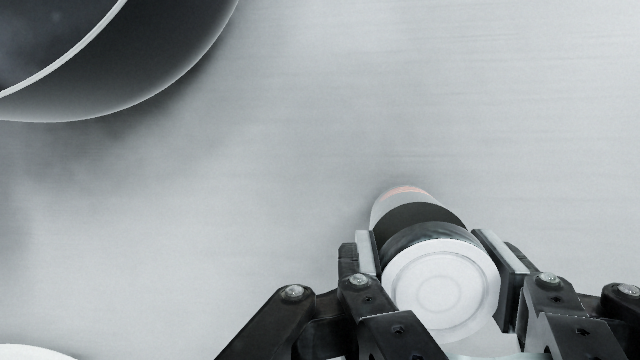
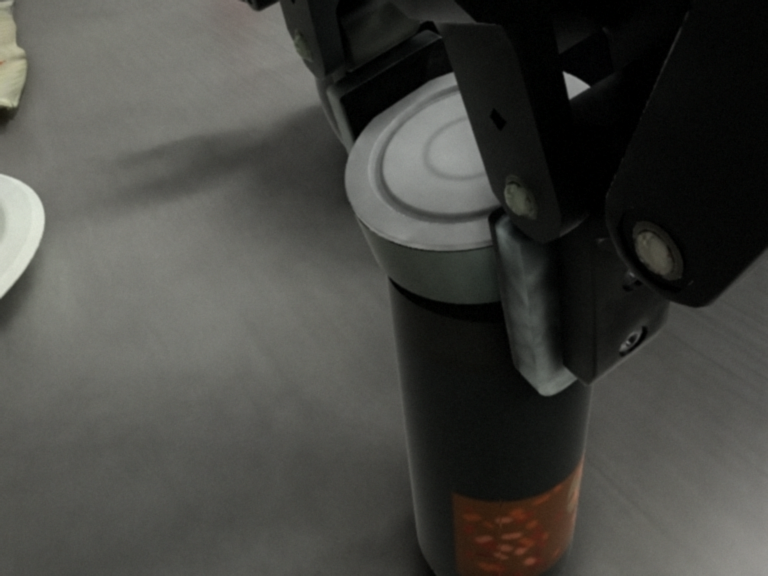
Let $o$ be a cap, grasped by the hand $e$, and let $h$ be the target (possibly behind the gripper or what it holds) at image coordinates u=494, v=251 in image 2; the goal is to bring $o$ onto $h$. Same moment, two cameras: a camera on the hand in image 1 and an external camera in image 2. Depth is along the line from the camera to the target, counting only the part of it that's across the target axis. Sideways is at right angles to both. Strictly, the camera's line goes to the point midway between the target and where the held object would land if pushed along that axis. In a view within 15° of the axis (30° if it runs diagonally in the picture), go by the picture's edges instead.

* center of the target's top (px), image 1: [419, 253]
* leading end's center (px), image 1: [430, 272]
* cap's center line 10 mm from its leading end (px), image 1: [436, 289]
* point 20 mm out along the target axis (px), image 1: [425, 268]
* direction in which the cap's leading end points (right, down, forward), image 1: [0.02, -0.34, 0.94]
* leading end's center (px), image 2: [485, 205]
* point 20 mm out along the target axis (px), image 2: [494, 149]
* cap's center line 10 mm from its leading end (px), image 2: [473, 159]
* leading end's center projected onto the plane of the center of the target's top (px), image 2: [485, 265]
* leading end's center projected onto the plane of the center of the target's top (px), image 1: [426, 263]
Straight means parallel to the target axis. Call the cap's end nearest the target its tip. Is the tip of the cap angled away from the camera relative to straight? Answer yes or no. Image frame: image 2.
yes
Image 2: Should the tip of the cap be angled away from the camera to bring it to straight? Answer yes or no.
no
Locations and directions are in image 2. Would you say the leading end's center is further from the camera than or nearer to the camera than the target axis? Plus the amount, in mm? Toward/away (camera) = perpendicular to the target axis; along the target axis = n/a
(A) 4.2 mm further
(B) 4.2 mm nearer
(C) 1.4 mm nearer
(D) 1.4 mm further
B
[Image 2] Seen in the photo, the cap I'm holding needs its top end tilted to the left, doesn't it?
No
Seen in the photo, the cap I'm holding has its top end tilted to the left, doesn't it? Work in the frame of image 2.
Yes
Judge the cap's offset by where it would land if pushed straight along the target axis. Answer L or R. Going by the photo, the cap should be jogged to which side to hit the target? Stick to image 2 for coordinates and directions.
R
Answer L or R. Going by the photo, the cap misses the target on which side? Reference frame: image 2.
L
